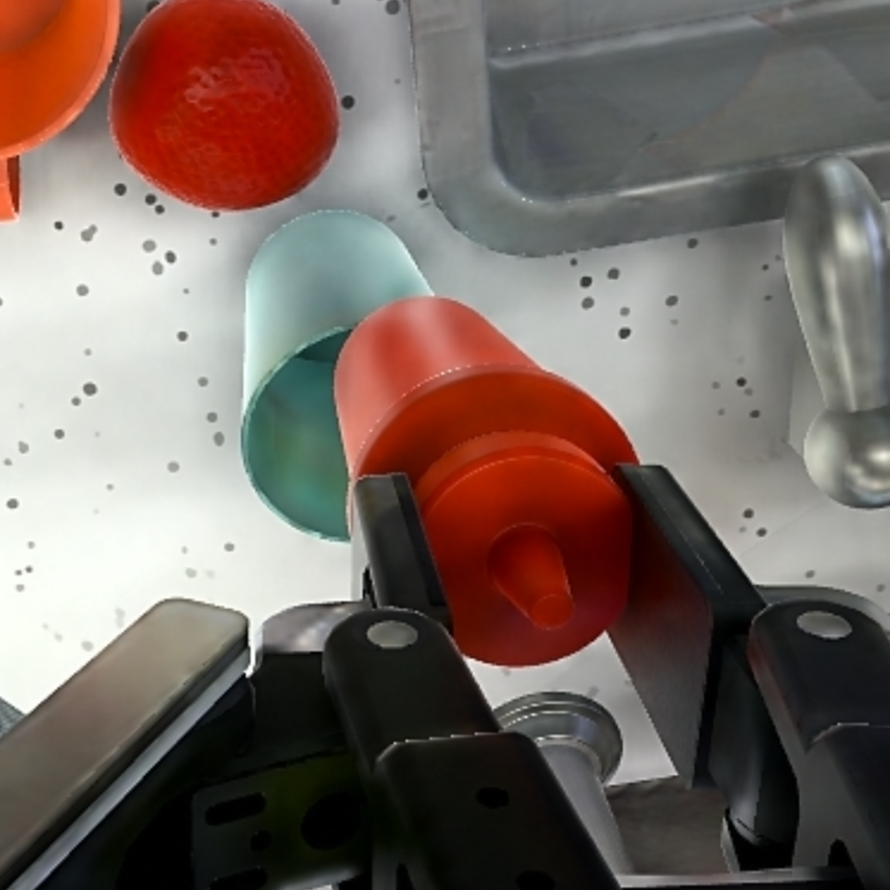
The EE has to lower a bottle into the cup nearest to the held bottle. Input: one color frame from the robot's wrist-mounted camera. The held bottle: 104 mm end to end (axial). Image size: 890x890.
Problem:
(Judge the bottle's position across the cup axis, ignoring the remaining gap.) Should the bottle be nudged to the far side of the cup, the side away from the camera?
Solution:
Yes
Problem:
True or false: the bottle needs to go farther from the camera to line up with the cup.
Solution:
True
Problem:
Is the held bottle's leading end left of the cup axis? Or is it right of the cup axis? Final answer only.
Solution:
Right
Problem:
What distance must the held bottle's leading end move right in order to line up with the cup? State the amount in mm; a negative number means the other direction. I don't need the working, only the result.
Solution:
-11.7
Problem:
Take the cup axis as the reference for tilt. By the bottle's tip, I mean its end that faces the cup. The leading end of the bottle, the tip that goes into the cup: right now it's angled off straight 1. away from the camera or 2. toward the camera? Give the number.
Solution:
1
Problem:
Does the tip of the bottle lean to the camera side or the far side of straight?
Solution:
It leans to the far side, by 15°.
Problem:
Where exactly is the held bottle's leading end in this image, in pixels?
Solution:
[420, 381]
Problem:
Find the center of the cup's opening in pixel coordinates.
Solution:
[370, 438]
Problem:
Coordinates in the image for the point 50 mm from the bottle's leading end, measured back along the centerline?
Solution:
[467, 462]
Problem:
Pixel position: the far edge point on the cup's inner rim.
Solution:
[401, 533]
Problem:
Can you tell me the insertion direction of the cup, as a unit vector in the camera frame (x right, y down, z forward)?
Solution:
[-0.05, -0.53, 0.85]
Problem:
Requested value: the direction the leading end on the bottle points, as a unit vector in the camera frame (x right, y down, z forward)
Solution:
[0.00, -0.29, 0.96]
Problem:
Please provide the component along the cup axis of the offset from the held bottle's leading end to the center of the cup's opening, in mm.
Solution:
5.5 mm
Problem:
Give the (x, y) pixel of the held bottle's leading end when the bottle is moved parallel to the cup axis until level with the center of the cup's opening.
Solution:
[415, 367]
